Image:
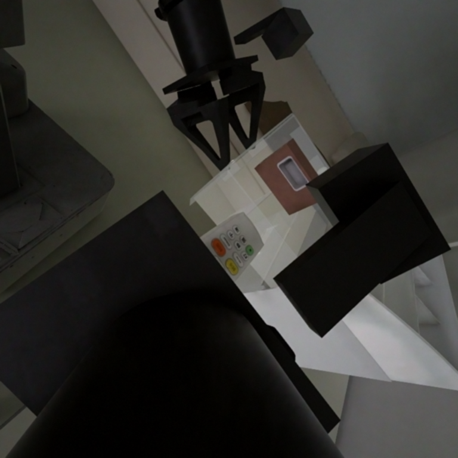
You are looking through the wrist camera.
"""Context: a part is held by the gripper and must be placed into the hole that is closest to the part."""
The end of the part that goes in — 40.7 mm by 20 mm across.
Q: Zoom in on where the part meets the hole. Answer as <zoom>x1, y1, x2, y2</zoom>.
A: <zoom>180, 140, 340, 300</zoom>
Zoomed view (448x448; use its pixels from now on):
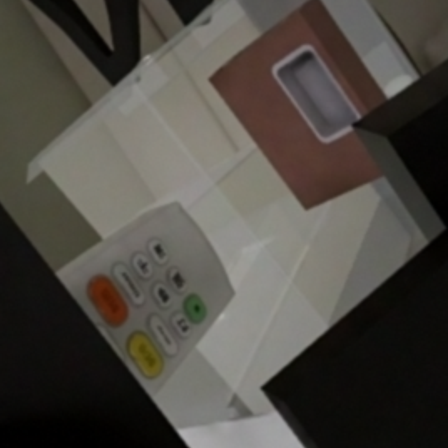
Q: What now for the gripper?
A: Tilt the part's tail end 11° right and 5° toward the top of the picture, pivoting on its leading end. Twist it 5° counterclockwise, as seen from its tail end. Move the part 2.1 mm right and 0.9 mm toward the bottom of the picture. Then push it straight in.
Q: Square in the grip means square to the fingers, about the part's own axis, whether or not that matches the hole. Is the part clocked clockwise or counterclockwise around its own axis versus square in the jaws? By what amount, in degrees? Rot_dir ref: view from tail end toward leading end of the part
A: 6° clockwise
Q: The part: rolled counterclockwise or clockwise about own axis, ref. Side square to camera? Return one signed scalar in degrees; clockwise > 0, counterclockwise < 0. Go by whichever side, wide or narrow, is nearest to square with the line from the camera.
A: 19
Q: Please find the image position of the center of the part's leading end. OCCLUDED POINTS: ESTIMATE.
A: (196, 247)
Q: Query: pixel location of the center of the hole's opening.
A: (316, 95)
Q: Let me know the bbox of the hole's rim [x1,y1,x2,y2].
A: [274, 47, 359, 140]
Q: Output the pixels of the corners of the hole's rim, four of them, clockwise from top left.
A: (274, 71), (309, 47), (359, 120), (323, 140)
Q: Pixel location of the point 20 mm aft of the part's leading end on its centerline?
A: (159, 282)
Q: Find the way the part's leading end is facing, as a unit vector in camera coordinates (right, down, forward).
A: [0.65, -0.56, 0.51]
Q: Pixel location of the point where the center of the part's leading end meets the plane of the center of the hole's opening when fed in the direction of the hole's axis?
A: (312, 92)
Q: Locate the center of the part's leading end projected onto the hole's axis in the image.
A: (201, 251)
